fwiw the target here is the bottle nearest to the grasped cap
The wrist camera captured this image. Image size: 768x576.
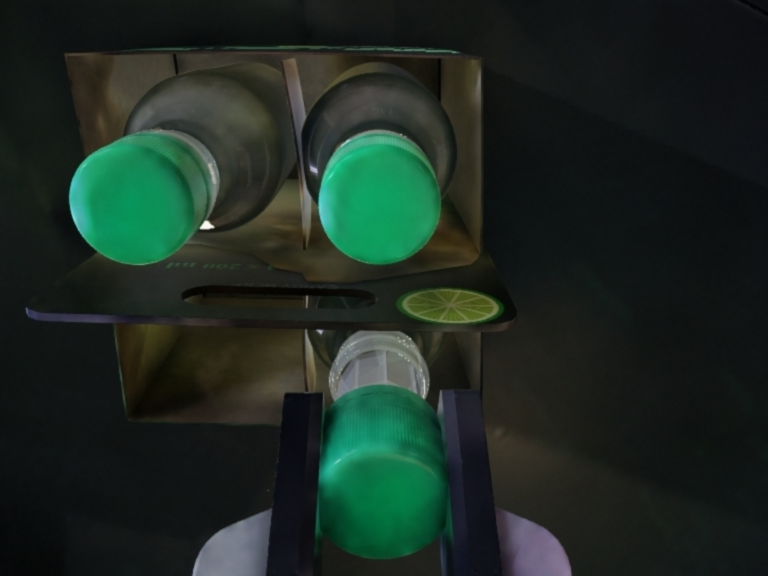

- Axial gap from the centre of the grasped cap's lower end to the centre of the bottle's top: 20.9 mm

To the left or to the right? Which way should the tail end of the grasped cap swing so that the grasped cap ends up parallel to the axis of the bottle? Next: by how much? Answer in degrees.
Left, 1°
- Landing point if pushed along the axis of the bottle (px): (379, 390)
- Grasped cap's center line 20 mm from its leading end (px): (383, 503)
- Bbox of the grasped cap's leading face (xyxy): [316, 383, 441, 489]
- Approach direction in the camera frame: [-0.01, -0.33, 0.94]
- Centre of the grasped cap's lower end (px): (379, 438)

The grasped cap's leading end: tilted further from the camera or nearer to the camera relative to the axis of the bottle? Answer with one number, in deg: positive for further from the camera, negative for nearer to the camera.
-4

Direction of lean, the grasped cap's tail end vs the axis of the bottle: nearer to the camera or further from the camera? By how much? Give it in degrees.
Further, 4°
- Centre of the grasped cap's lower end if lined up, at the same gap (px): (380, 470)

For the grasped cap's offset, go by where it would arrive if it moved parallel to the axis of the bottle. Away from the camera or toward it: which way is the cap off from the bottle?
toward
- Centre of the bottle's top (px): (379, 419)
